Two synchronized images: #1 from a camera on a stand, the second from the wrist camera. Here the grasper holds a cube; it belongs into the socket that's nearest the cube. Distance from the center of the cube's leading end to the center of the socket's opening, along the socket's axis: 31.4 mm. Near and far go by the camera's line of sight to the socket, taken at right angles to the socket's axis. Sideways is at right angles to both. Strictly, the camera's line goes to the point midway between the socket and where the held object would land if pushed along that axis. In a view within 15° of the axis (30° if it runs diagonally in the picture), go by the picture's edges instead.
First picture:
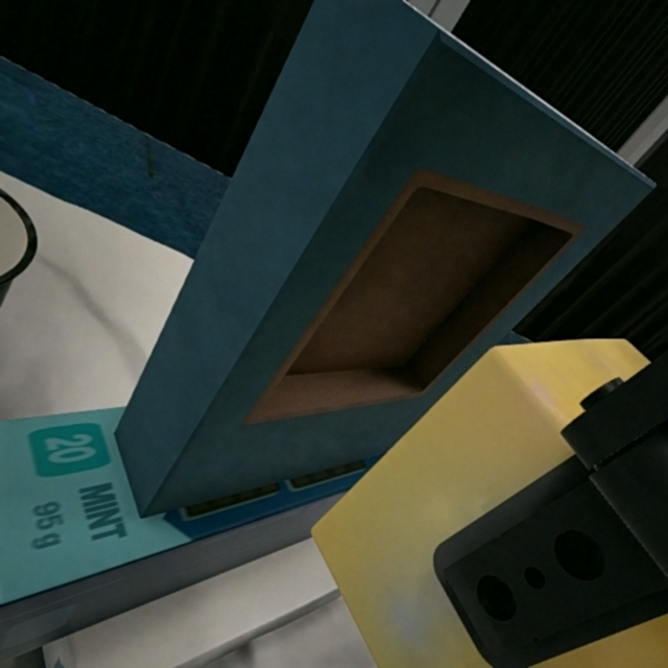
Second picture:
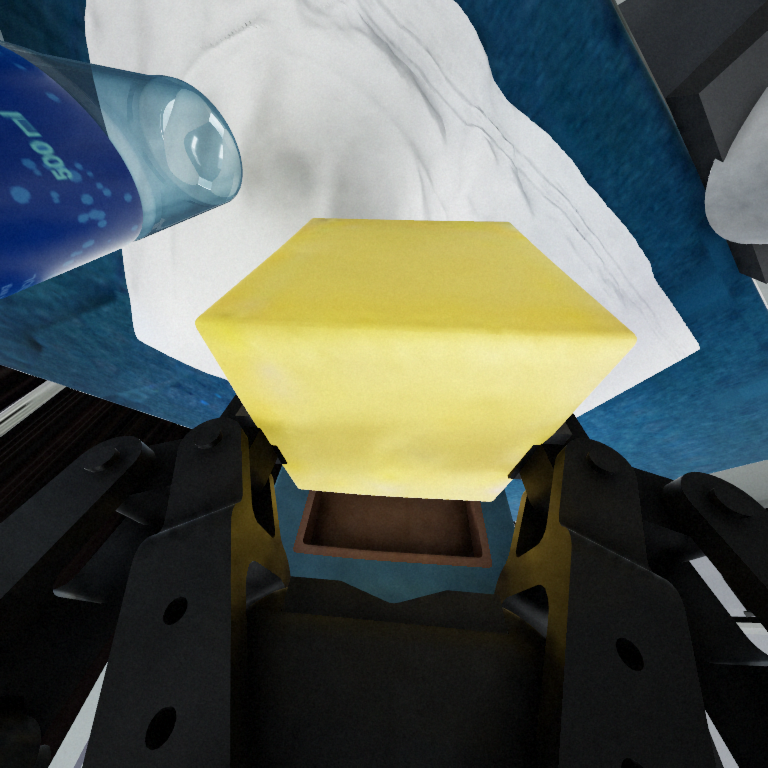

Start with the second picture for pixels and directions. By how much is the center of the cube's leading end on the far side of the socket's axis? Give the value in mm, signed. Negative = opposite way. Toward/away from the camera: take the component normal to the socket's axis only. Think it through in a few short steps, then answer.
The second picture: leading end at (396, 418), socket at (394, 466)
The first picture: leading end at (472, 428), socket at (421, 321)
Let g be the gap along the axis, d the offset away from the second picture's camera, and s the offset to the right in the second picture
s ≈ -0.2 mm
In the second picture it looks 20.8 mm out along the axis: 0.45 g + 0.9 d = 20.8
In the first picture it looks 30.1 mm out along the axis: 0.91 g + 0.19 d - 0.37 s = 30.1
Solving: g = 31.5 mm, d = 7.4 mm
Answer: 7.4
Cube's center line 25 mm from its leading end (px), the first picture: (536, 515)
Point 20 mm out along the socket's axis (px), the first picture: (464, 376)
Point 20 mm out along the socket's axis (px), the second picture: (395, 446)
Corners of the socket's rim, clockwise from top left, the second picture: (337, 407), (458, 413), (483, 560), (301, 544)
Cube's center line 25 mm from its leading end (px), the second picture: (399, 379)
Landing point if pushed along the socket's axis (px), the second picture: (395, 453)
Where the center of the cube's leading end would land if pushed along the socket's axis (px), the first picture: (406, 339)
